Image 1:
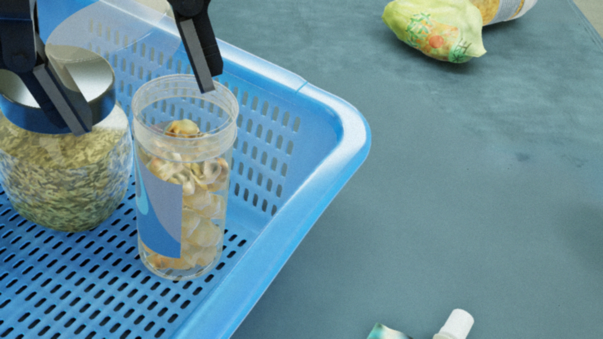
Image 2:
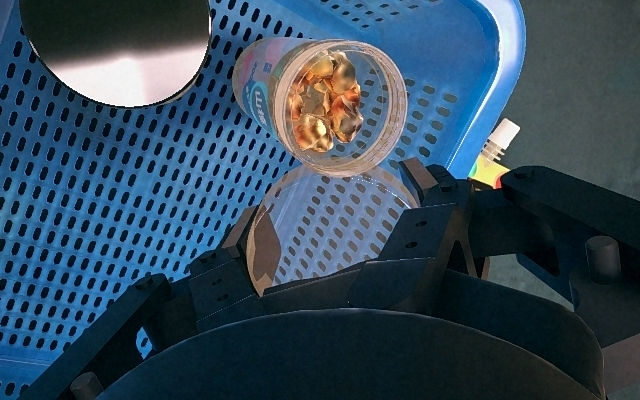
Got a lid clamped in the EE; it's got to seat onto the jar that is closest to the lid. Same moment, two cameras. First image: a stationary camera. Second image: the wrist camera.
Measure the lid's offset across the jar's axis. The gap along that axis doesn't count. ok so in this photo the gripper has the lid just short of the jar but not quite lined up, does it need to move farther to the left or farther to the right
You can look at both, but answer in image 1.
farther to the right

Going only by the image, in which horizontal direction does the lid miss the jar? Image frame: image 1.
Leftward

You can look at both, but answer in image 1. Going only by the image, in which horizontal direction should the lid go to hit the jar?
Rightward

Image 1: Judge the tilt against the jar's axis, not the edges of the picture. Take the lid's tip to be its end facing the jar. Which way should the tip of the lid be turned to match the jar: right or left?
Left

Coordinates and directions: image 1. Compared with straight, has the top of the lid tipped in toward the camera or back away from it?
It has tipped 5 degrees back away from the camera.

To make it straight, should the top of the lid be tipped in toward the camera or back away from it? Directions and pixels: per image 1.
It should be tipped 5 degrees in toward the camera.

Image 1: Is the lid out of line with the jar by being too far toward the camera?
Yes

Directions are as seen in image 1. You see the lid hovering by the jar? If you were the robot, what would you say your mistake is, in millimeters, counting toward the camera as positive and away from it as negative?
+25.5 mm
